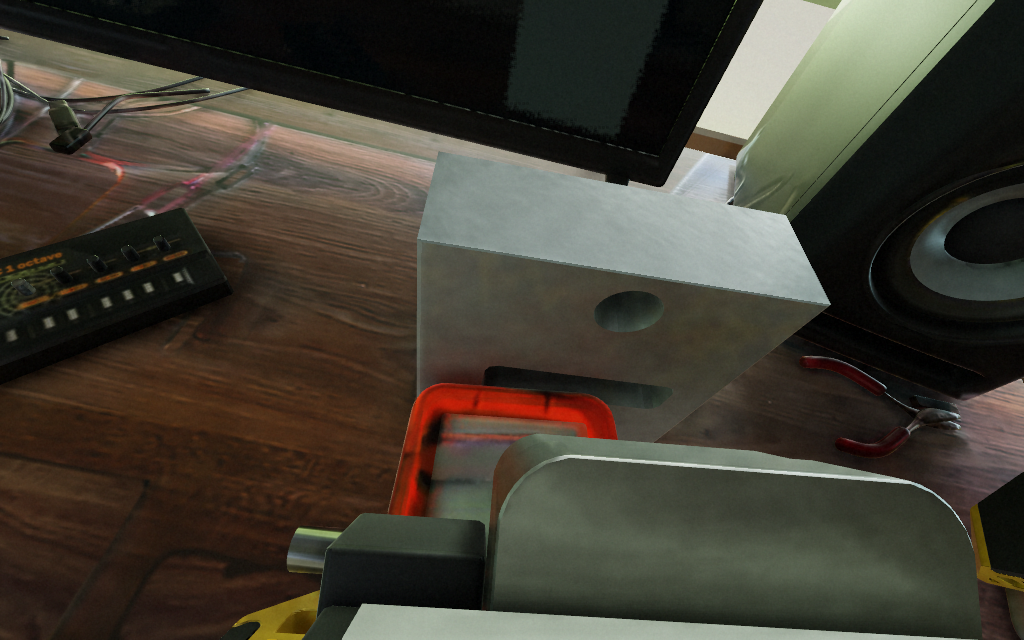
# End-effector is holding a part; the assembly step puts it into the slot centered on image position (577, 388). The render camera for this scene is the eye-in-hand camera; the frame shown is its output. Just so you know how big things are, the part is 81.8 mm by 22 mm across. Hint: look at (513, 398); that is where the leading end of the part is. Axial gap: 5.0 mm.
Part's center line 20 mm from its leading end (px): (512, 439)
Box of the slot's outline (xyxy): [479, 364, 678, 410]
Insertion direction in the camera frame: [0.04, -0.81, 0.59]
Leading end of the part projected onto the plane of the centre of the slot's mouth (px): (514, 388)
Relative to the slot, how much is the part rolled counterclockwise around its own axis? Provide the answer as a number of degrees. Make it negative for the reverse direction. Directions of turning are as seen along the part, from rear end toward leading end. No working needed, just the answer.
5.6
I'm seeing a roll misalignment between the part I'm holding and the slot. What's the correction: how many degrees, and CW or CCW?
5.6° CW
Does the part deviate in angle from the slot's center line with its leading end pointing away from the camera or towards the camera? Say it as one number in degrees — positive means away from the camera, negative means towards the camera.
10.9
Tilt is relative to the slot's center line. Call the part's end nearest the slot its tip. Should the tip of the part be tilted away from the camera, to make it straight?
No
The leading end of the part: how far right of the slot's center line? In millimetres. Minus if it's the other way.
-27.4
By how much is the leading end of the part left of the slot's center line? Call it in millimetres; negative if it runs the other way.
27.4
